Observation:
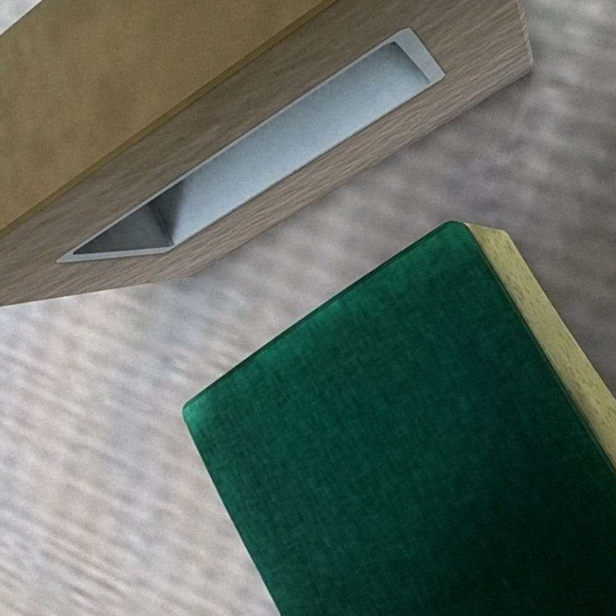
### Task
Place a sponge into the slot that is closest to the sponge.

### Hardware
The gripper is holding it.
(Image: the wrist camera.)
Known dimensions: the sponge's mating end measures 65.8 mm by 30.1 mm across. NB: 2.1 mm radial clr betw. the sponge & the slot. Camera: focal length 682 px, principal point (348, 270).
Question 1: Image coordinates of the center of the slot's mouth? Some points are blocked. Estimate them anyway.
(259, 164)

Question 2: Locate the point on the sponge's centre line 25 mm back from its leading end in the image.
(403, 433)

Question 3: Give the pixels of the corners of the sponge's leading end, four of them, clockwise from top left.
(175, 407), (447, 211), (500, 224), (266, 384)

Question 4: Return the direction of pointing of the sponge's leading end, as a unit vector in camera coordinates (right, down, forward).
[-0.47, -0.84, 0.26]

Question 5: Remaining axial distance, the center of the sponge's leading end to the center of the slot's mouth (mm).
32.8 mm

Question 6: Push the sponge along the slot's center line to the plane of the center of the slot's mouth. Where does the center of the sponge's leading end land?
(260, 166)

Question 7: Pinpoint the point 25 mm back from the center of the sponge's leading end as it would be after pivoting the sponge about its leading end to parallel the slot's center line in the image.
(400, 433)

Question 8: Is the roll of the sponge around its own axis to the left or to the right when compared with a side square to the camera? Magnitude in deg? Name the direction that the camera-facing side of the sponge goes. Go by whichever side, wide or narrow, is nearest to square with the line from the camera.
27° left

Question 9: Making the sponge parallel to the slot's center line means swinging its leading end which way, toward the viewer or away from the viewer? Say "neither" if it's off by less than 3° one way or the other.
toward

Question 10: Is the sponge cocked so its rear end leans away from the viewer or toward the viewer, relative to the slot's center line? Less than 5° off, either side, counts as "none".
toward

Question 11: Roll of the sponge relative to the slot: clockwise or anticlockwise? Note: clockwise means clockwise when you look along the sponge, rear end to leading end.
anticlockwise
